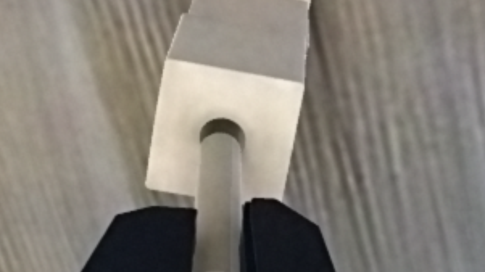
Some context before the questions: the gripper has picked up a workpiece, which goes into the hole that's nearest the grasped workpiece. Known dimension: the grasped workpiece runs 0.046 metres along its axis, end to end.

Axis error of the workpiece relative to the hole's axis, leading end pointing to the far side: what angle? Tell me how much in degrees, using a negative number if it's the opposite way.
+2

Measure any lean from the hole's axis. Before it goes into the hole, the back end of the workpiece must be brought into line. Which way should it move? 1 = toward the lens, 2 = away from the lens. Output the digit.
2

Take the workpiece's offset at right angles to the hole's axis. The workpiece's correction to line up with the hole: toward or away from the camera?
Toward

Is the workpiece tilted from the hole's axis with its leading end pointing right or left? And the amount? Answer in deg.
4° left
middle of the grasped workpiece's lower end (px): (219, 150)
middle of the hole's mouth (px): (222, 139)
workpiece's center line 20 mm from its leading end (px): (218, 203)
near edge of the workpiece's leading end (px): (222, 131)
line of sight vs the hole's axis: 29°
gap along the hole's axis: 1.2 mm
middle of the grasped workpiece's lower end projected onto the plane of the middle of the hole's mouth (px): (220, 147)
